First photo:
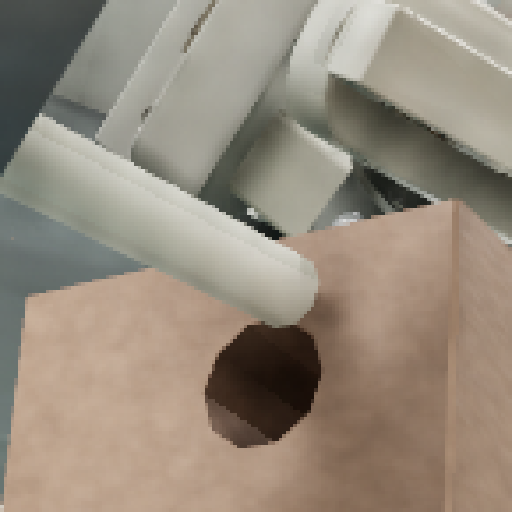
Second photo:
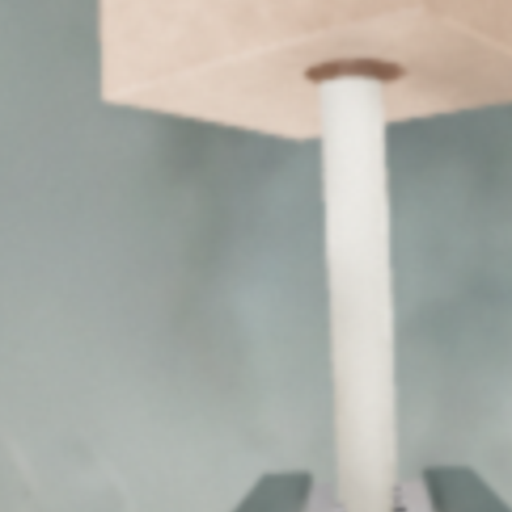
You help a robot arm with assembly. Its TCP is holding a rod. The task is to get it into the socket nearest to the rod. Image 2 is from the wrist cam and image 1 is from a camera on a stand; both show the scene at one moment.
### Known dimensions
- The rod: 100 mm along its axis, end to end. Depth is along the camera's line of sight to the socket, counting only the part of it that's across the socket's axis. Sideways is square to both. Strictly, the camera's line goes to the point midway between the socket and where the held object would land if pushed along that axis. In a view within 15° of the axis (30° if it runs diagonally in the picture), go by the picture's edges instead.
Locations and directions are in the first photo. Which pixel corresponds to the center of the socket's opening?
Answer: [262, 382]
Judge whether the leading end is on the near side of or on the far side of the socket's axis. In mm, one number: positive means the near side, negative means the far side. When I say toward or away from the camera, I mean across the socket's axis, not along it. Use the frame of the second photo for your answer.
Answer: 6
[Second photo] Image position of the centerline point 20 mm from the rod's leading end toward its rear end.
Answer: [360, 301]
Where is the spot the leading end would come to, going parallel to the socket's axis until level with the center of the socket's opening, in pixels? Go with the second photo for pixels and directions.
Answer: [349, 54]
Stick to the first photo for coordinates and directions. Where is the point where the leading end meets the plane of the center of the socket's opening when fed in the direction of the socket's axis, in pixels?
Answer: [306, 306]
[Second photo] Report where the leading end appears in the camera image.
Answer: [350, 82]
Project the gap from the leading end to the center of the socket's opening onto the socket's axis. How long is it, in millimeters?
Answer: 3 mm
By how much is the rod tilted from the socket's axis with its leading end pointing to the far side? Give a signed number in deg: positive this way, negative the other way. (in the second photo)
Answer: -7
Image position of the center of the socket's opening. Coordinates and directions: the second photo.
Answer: [355, 73]
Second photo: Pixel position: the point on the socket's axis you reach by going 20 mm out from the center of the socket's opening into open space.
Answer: [363, 278]
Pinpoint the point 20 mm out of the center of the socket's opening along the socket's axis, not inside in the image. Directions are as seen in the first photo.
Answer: [90, 261]
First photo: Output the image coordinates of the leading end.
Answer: [286, 290]
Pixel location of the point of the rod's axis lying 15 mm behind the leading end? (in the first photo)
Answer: [147, 219]
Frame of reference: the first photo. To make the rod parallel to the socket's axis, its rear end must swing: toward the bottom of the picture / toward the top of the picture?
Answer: Up
